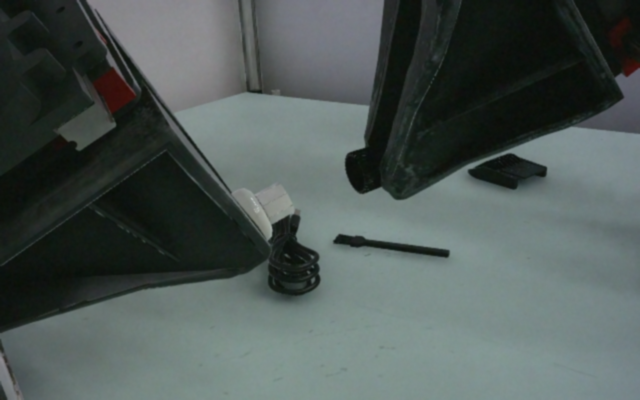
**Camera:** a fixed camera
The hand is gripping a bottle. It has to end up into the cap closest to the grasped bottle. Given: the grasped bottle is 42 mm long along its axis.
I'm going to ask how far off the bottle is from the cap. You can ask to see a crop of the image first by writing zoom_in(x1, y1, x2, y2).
zoom_in(220, 100, 380, 260)
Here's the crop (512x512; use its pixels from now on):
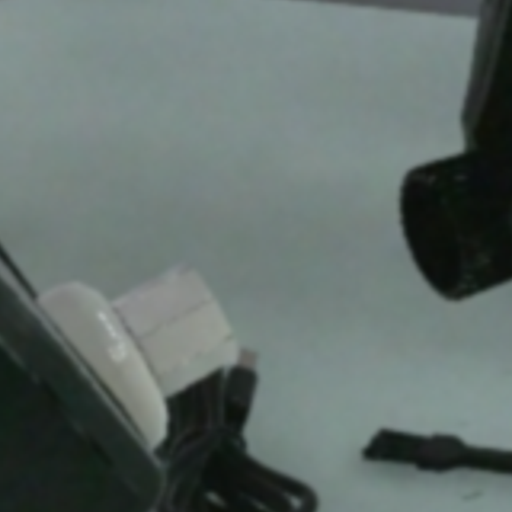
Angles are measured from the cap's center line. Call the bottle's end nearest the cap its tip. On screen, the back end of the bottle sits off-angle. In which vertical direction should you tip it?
Up
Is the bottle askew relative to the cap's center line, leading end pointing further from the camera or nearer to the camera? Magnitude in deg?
8° nearer
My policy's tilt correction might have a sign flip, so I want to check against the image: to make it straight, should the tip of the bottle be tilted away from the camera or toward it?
The tip should be tilted away from the camera.
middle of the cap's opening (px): (431, 236)
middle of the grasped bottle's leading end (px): (210, 309)
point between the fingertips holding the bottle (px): (6, 501)
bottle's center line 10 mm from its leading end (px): (130, 354)
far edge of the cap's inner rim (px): (409, 244)
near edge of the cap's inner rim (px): (455, 228)
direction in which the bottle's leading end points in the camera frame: [0.85, -0.48, 0.21]
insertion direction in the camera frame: [0.88, -0.31, 0.35]
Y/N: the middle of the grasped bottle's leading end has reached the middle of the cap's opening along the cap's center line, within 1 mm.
no
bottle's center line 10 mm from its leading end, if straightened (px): (125, 339)
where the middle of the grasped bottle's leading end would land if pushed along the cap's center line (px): (432, 233)
